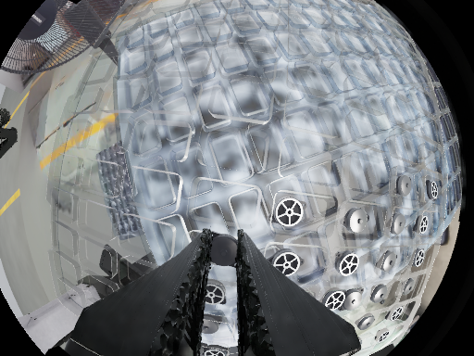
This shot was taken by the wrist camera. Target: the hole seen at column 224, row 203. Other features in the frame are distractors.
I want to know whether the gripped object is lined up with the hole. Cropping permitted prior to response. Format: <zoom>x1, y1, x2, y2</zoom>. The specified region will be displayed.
<zoom>140, 130, 340, 330</zoom>
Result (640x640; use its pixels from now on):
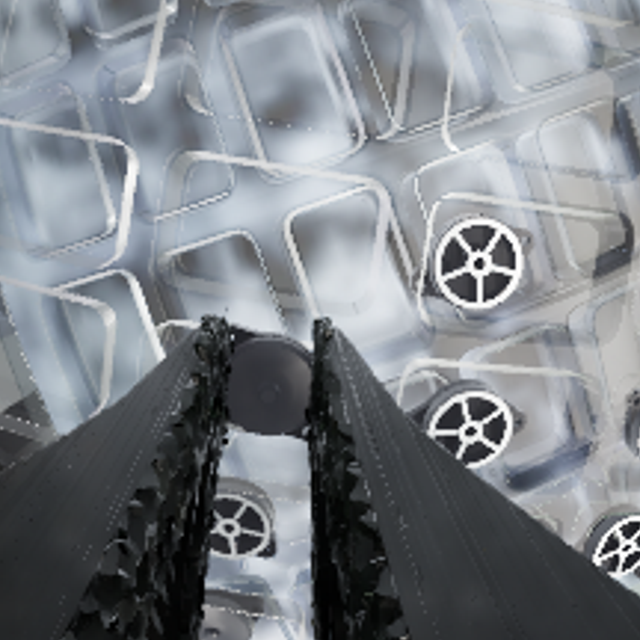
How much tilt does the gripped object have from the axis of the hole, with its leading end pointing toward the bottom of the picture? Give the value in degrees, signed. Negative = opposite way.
1
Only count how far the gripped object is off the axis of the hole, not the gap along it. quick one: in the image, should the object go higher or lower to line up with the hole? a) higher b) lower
a
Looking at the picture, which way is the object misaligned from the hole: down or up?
Down
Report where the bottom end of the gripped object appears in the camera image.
[269, 381]
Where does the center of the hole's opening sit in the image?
[270, 234]
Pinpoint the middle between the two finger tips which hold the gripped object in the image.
[270, 348]
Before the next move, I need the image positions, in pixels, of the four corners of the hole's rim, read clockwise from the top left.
[170, 144], [396, 180], [373, 322], [149, 284]
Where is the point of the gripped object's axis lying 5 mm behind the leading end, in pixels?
[269, 389]
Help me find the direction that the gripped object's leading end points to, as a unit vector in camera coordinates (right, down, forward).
[-0.05, 0.09, 0.99]
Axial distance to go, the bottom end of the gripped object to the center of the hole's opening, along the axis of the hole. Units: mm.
Unclear from nearly end-on: probably 0 to 4 mm. A side view would help.
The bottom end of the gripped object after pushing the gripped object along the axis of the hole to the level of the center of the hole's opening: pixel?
[270, 378]
